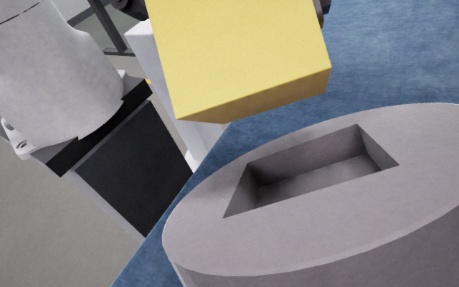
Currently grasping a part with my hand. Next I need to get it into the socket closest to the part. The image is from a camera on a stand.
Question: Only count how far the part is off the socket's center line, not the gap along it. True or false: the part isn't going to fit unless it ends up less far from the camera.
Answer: True
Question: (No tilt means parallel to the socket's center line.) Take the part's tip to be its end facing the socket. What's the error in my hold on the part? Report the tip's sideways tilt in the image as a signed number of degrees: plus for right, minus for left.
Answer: -7°
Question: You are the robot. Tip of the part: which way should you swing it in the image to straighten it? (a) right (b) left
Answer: a
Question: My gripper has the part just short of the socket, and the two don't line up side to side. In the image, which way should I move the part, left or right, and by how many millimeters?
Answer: Right, 6.4 mm
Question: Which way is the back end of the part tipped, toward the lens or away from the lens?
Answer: Away from the lens
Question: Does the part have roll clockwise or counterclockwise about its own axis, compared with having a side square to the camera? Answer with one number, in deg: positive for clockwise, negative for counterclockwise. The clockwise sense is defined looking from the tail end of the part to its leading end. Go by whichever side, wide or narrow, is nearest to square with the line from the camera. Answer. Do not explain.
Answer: +8
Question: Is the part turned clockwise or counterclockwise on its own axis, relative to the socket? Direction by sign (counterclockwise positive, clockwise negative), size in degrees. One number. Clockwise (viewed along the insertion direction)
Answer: +1
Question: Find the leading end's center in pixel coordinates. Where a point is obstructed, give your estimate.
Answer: (261,104)
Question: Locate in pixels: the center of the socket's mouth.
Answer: (300,163)
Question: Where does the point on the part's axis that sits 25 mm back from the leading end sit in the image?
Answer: (249,60)
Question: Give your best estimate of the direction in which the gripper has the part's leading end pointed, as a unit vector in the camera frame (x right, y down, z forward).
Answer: [0.26, 0.96, -0.04]
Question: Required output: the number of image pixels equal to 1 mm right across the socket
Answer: 2.0
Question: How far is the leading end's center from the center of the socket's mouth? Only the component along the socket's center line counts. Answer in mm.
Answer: 33.6 mm
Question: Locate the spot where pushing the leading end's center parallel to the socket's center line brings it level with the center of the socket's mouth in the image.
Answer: (285,159)
